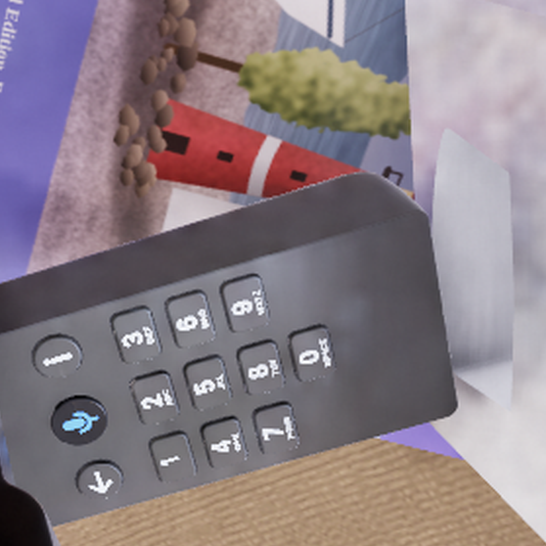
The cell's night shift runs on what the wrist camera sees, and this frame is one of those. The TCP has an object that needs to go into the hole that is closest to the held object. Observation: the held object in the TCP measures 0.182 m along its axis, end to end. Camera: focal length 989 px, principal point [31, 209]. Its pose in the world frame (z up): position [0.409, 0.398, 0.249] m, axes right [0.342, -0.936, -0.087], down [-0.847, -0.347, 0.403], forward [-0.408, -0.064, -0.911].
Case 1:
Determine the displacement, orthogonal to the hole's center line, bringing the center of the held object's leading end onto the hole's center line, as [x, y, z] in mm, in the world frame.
[7.0, 1.3, 9.3]
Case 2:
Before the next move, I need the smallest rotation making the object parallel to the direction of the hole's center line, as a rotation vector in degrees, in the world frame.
[4, 4, -6]
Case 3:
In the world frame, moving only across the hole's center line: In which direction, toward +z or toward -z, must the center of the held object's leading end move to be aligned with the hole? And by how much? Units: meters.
+z, 0.0093 m
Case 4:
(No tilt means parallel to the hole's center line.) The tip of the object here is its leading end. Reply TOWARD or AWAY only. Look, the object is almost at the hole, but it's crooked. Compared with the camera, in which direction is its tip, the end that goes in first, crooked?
TOWARD
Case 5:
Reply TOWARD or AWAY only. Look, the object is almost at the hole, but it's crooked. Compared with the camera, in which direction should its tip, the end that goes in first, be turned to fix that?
AWAY
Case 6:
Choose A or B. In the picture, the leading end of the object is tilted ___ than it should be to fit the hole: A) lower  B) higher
B
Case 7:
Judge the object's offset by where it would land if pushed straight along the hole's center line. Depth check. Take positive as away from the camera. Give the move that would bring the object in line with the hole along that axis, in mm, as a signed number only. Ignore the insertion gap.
-11.7
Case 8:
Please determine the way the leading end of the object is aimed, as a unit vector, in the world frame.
[0.60, -0.79, -0.15]
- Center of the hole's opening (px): [470, 271]
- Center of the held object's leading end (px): [423, 286]
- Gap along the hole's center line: 0.0036 m
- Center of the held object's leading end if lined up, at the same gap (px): [451, 276]
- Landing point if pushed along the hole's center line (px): [441, 281]
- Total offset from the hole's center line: 0.0117 m
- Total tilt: 8.6 deg
